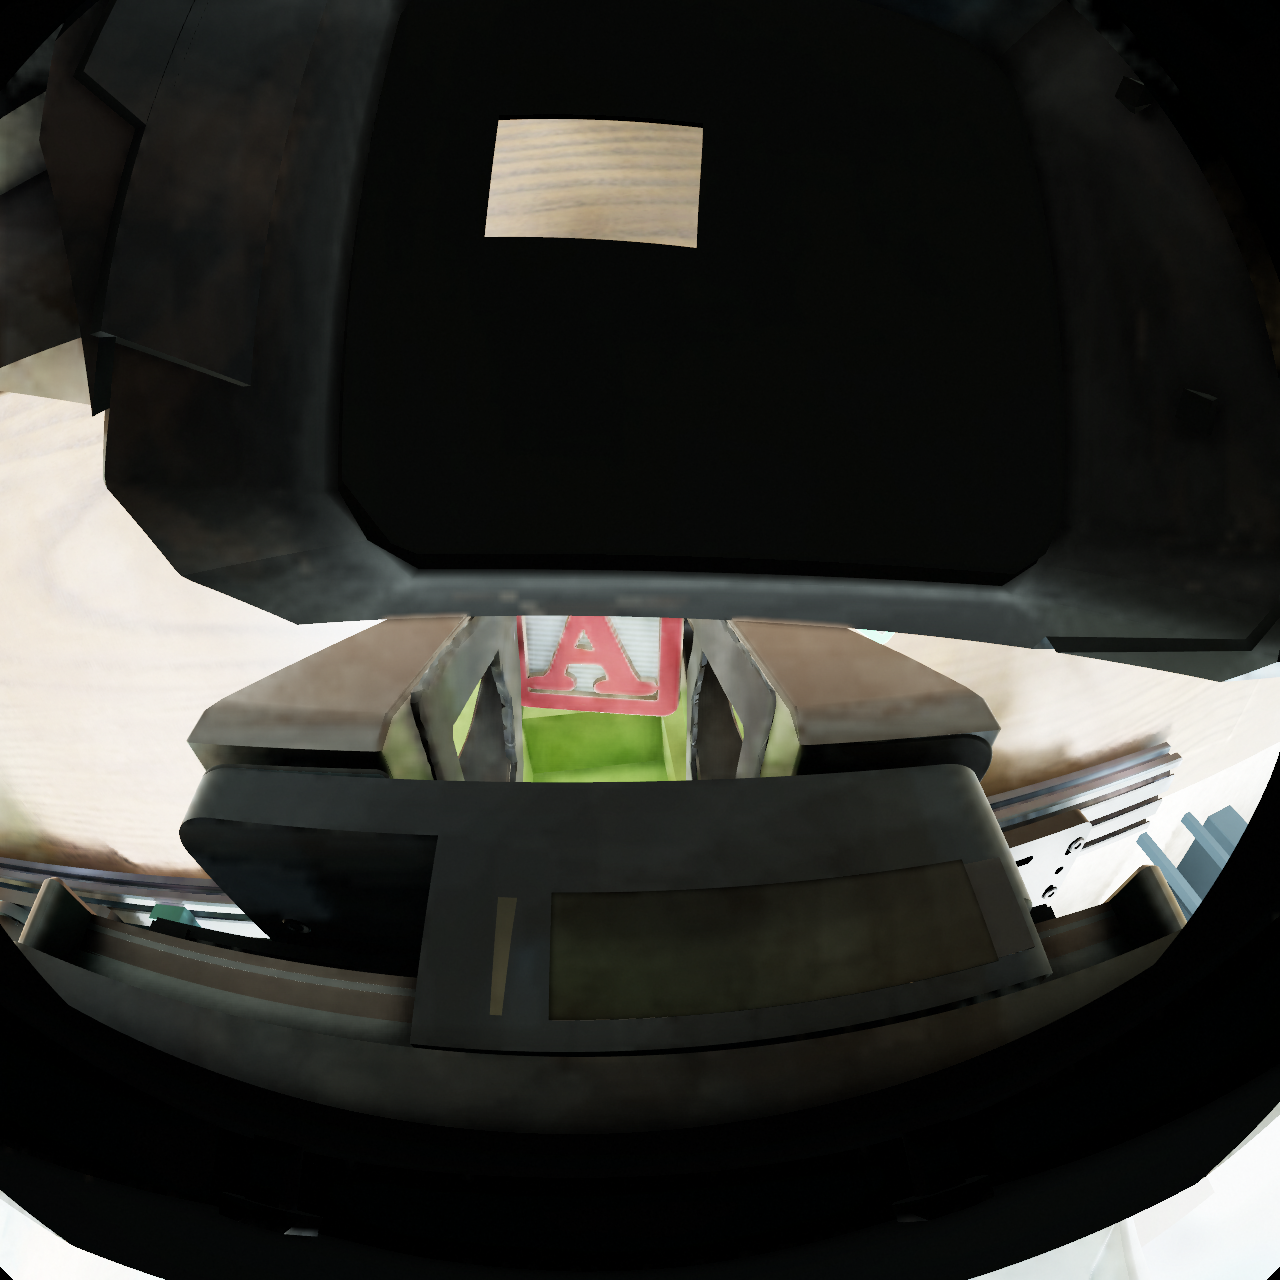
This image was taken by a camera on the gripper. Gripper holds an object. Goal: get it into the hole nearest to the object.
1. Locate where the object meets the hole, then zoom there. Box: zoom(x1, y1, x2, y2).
zoom(420, 510, 830, 920)
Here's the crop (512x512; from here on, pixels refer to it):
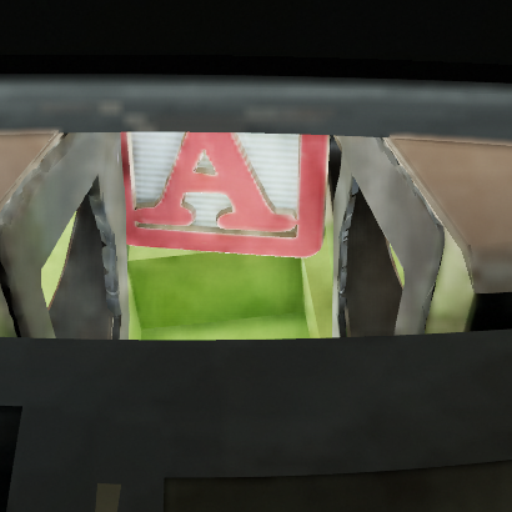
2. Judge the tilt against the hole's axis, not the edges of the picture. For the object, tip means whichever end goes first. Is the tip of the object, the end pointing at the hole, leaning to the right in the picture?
No
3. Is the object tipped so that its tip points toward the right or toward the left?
Its tip points toward the left.
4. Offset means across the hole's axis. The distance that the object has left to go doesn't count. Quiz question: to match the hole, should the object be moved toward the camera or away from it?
Away from it
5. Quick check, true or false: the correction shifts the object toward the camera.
False
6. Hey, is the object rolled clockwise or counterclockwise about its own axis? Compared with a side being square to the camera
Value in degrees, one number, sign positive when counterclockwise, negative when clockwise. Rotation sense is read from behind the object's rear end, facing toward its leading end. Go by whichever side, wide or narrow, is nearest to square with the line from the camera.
-8
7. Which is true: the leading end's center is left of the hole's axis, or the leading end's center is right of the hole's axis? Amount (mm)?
5.3 mm right
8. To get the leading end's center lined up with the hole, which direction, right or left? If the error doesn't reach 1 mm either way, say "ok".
Left
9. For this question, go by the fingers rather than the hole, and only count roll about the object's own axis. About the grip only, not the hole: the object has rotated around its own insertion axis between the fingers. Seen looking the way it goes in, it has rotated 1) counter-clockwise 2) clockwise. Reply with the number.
2
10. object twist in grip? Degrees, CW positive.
+8°
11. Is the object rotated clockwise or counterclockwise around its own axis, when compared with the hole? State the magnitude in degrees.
10 degrees clockwise
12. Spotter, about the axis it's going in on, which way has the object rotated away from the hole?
Clockwise
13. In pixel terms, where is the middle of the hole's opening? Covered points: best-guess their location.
(214, 309)
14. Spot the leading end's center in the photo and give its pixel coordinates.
(231, 197)
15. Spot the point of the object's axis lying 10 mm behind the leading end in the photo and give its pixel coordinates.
(230, 140)
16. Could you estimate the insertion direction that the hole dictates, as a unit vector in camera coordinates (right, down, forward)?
[0.08, 0.87, 0.49]
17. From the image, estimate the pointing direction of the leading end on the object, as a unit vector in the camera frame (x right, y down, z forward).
[-0.01, 0.87, 0.49]
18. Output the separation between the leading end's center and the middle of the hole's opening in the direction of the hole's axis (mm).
23.9
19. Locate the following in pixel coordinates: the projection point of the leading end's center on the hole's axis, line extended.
(196, 194)
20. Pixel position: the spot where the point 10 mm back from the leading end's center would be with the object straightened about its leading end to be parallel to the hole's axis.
(224, 140)
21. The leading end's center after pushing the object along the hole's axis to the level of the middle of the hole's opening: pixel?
(246, 313)
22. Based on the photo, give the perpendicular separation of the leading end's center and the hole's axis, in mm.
5.8
